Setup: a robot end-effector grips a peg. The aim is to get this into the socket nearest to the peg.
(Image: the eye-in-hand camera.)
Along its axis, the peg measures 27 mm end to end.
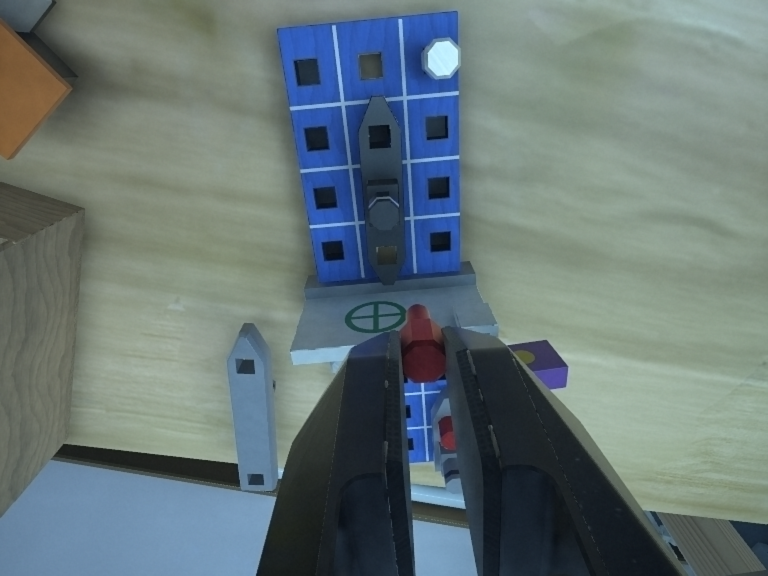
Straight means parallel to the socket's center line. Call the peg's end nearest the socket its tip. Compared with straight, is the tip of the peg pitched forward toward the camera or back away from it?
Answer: The tip is pitched back away from the camera.
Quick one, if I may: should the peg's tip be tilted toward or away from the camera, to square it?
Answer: Toward
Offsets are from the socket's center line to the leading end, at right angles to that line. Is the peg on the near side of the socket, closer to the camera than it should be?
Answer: Yes
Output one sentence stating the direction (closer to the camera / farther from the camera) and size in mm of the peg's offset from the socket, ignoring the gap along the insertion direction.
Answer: The peg is 5 mm closer to the camera.
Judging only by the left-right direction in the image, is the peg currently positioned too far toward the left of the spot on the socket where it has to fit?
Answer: No
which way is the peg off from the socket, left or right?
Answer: right
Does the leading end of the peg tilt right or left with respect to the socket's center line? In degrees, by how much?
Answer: Right, 1°
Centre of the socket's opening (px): (386,255)
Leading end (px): (416,310)
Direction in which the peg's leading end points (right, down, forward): [0.01, -0.39, 0.92]
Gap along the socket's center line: 54 mm
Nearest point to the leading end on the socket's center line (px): (390,328)
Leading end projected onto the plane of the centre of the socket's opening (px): (405,241)
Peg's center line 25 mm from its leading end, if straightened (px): (425,365)
